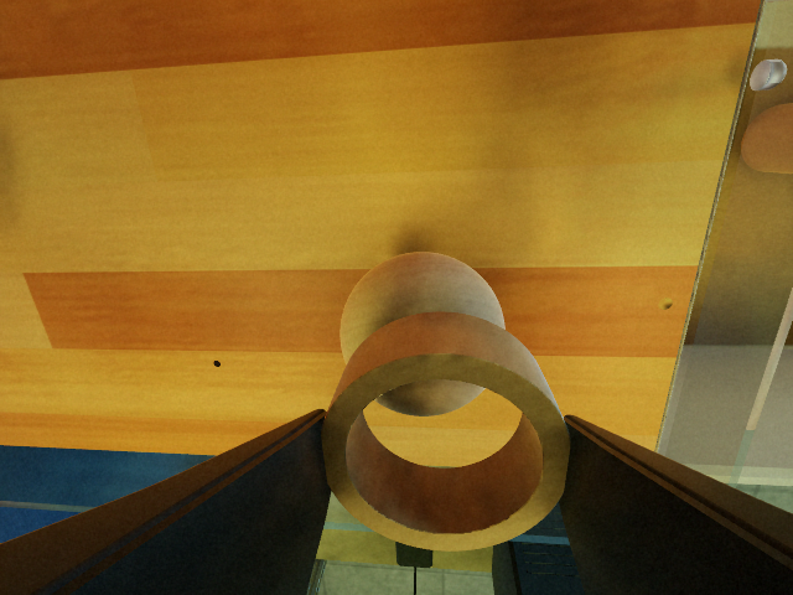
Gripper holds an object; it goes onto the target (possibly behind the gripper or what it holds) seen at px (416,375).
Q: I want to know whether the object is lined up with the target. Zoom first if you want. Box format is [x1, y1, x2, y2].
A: [280, 220, 640, 580]
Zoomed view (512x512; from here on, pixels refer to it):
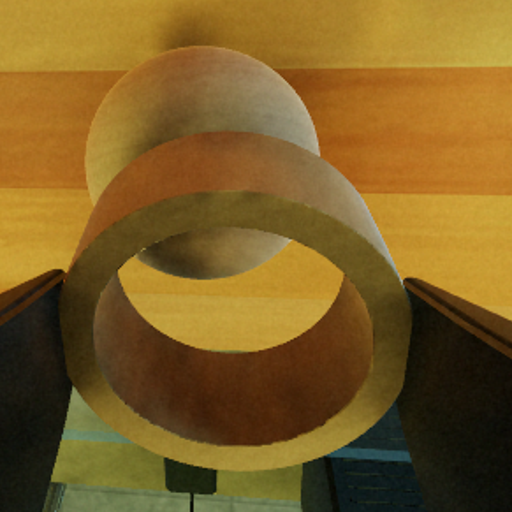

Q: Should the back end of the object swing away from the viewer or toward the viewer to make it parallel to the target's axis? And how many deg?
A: 0°

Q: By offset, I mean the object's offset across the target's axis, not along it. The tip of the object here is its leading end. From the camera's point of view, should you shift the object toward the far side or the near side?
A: The near side

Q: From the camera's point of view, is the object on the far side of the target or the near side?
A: The far side

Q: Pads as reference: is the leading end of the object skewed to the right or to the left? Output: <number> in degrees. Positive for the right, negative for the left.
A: 0
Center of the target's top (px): [194, 221]
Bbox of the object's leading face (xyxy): [84, 130, 378, 374]
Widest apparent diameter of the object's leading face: 294 px
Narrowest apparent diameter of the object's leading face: 244 px
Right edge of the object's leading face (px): [377, 275]
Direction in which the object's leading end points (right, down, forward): [0.09, -0.36, 0.93]
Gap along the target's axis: 3.5 mm
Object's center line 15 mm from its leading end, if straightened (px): [227, 343]
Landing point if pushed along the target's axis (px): [228, 249]
